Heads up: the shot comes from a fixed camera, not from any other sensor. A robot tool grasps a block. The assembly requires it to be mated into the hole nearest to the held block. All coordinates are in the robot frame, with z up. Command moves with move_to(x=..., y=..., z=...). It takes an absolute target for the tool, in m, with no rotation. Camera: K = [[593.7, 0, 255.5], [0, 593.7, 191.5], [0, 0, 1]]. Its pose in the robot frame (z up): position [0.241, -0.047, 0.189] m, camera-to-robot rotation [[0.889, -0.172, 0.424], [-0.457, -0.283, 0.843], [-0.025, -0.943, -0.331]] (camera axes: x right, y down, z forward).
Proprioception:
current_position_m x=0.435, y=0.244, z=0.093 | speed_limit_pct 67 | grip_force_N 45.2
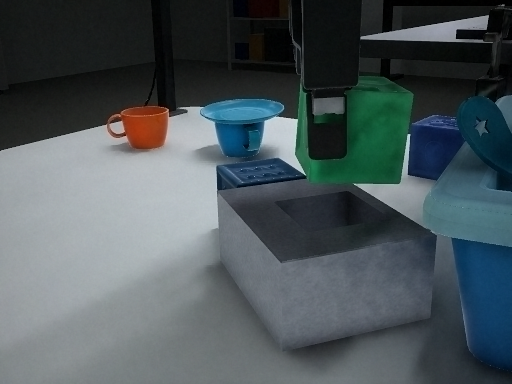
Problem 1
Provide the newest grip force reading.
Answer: 45.2 N

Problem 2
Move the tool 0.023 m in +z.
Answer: move_to(x=0.435, y=0.244, z=0.116)
